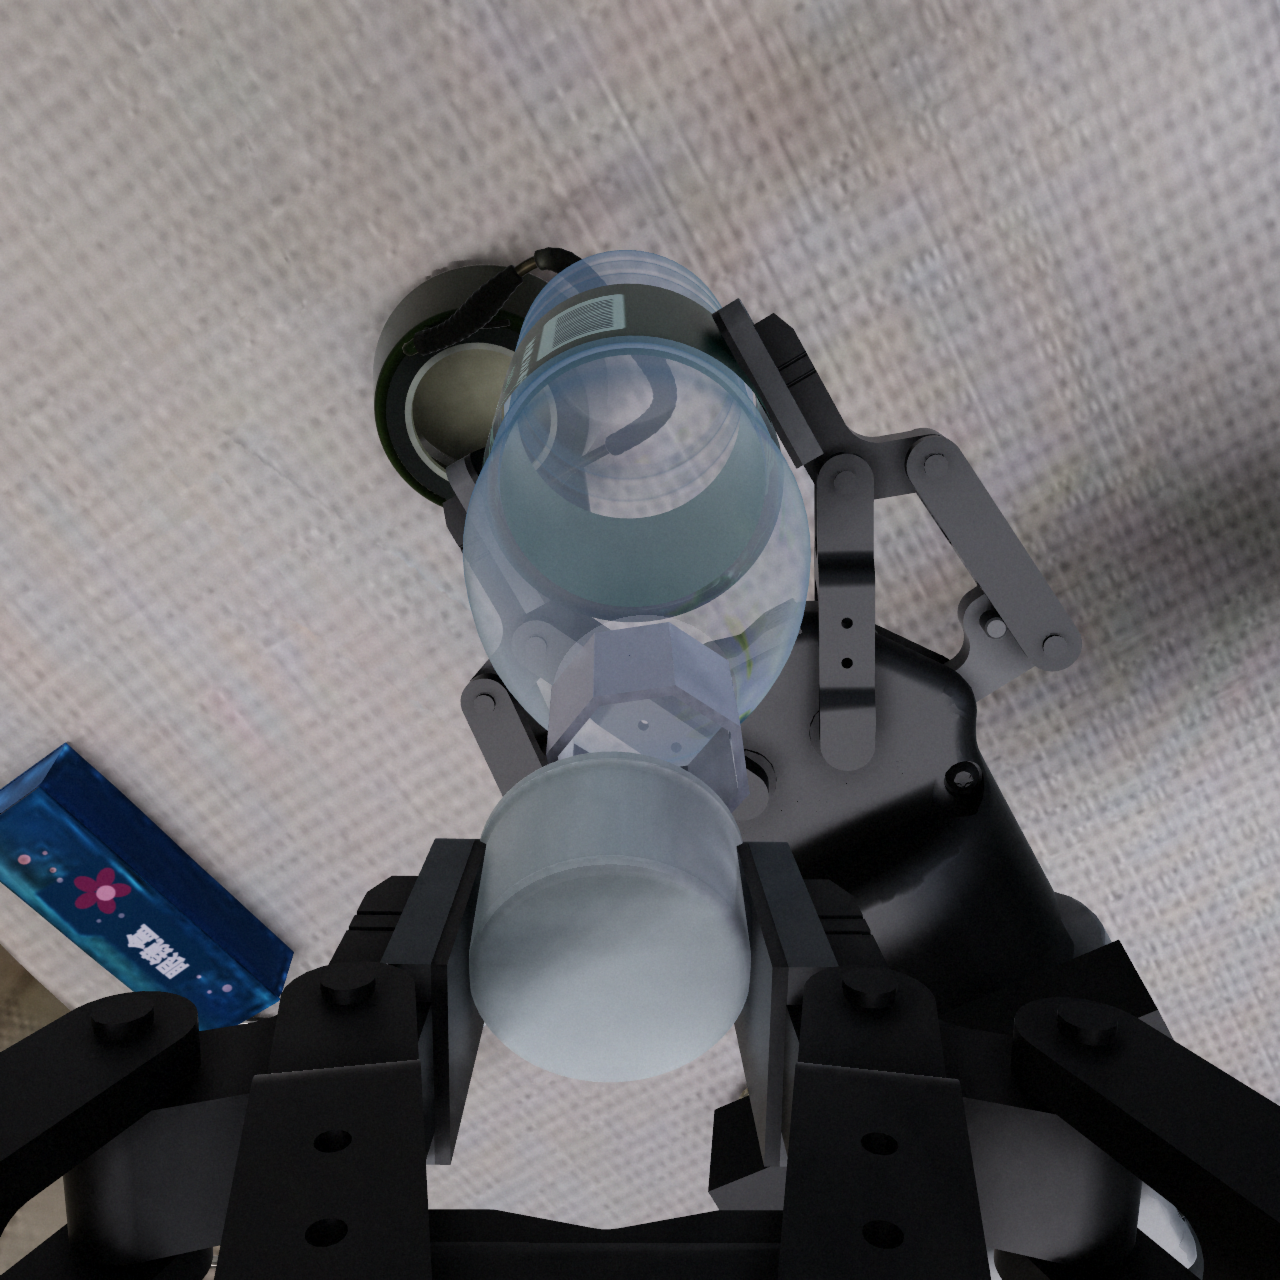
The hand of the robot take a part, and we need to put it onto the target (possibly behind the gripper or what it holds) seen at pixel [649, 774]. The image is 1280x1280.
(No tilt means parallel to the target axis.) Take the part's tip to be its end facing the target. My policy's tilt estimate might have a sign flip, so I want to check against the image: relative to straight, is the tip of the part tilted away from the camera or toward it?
The tip is tilted away from the camera.
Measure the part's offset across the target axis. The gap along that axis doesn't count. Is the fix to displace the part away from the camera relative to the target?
No
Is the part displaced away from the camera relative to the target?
Yes
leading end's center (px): (611, 865)
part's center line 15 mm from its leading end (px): (610, 942)
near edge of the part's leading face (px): (607, 749)
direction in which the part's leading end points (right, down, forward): [-0.01, -0.43, 0.90]
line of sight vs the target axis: 34.2 deg
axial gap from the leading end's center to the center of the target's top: 8 mm
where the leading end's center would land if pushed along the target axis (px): (611, 829)
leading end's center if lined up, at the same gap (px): (650, 808)
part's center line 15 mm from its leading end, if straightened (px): (611, 946)
